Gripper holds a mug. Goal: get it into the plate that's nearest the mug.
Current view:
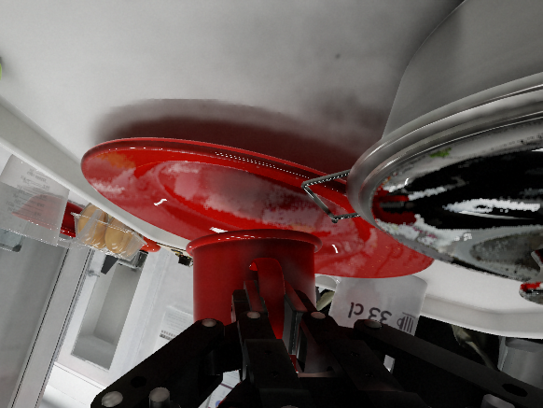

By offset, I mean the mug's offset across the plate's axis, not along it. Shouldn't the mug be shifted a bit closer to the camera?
No
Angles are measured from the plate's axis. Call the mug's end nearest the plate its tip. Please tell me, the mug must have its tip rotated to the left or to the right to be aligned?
To the right.
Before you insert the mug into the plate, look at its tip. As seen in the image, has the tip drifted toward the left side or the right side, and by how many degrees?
The left side, 18 degrees
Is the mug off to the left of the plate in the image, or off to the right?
It's off to the right.
